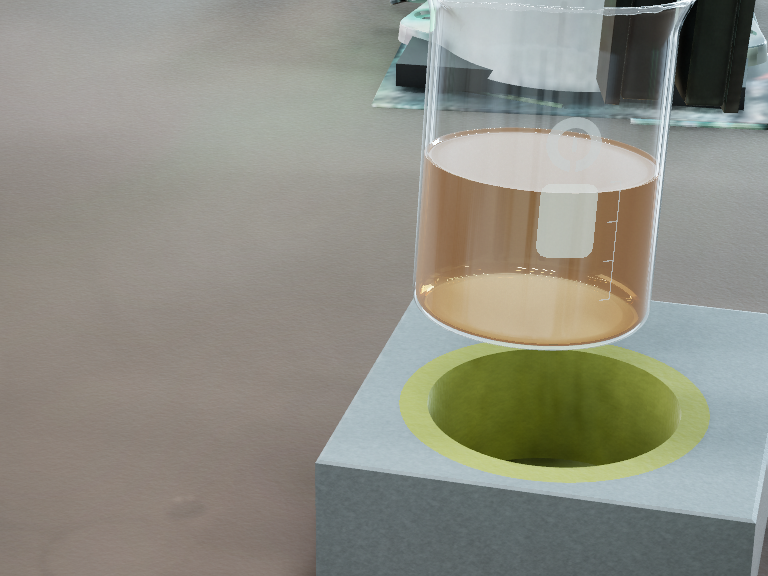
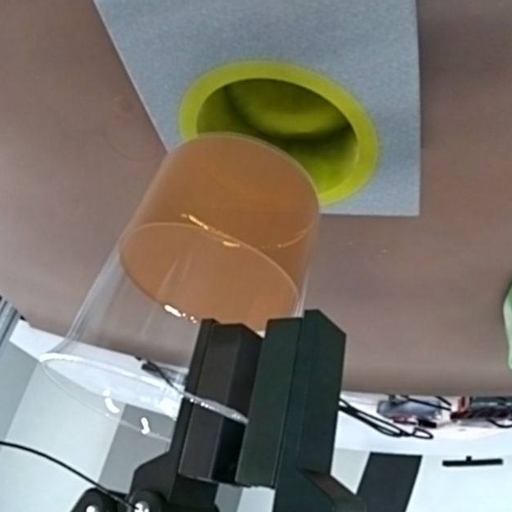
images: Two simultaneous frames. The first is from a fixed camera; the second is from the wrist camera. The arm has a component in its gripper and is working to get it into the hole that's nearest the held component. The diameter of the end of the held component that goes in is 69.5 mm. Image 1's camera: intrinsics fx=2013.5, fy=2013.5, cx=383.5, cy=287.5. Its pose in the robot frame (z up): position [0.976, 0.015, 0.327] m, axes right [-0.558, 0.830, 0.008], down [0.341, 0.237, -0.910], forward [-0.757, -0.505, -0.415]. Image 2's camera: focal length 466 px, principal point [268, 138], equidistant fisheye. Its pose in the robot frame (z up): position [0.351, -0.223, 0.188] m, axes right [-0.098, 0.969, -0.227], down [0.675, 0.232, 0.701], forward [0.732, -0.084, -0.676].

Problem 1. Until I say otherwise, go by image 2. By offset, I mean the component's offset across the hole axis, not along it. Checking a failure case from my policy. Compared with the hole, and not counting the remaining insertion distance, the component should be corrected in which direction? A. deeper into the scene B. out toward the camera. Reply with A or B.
B

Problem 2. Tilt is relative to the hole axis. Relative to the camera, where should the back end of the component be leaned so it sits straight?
Away from the camera

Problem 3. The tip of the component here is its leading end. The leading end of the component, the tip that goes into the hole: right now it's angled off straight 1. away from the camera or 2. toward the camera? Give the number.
1
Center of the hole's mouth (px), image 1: [554, 404]
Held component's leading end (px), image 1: [529, 312]
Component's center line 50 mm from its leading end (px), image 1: [543, 148]
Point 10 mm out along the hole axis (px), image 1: [555, 374]
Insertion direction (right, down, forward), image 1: [-0.01, 0.91, 0.42]
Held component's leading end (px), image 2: [240, 192]
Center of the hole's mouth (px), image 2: [275, 144]
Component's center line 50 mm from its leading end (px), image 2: [202, 292]
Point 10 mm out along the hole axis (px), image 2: [270, 160]
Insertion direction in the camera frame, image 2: [0.23, -0.70, 0.68]
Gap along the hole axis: 28.9 mm
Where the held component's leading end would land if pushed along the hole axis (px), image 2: [257, 143]
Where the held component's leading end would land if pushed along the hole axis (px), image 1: [526, 399]
